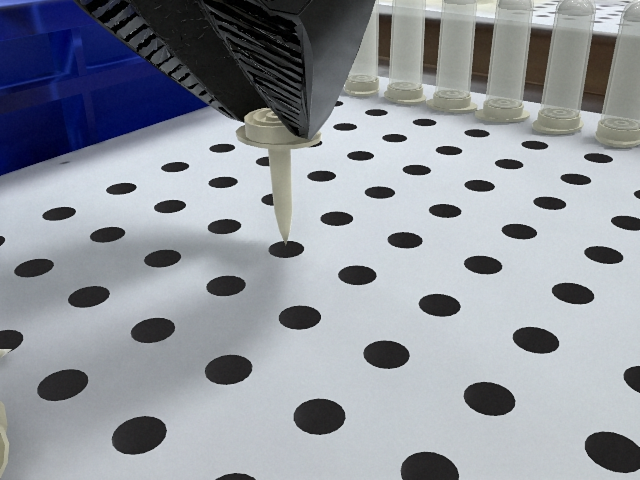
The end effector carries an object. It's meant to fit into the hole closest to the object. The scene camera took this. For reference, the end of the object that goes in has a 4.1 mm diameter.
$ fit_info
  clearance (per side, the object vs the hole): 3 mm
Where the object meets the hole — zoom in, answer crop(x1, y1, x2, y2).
crop(200, 120, 360, 280)
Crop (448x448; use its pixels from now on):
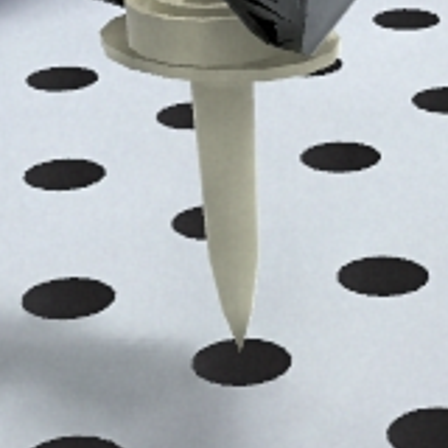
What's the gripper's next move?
It's lined up and straight, so slide it straight in.
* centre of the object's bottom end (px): (240, 352)
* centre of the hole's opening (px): (241, 361)
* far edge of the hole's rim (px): (240, 338)
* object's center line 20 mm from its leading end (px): (227, 170)
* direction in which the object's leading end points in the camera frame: [0.04, 0.88, 0.48]
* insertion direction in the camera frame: [0.01, 0.88, 0.47]
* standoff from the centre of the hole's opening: 0.0012 m
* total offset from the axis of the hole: 0.0003 m
